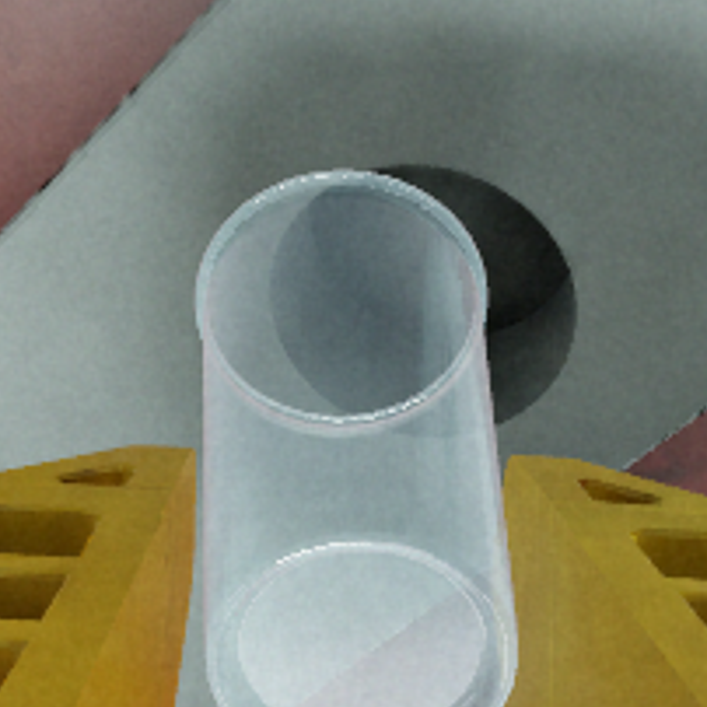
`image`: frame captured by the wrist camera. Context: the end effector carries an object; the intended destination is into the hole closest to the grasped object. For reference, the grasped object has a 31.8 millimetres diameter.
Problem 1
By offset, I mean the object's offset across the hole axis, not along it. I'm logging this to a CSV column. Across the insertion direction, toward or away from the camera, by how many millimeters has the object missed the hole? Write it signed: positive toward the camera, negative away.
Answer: 2.7
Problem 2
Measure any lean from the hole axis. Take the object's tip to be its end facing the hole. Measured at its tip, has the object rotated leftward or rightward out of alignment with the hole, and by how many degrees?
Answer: Leftward, 12°
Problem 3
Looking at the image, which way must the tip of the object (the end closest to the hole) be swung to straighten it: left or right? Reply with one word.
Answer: right
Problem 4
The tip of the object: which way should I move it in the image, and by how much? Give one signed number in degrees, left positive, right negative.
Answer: -12°
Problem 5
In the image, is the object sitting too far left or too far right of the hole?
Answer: Left
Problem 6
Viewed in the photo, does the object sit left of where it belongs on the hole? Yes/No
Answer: Yes
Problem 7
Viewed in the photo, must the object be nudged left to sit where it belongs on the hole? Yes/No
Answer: No
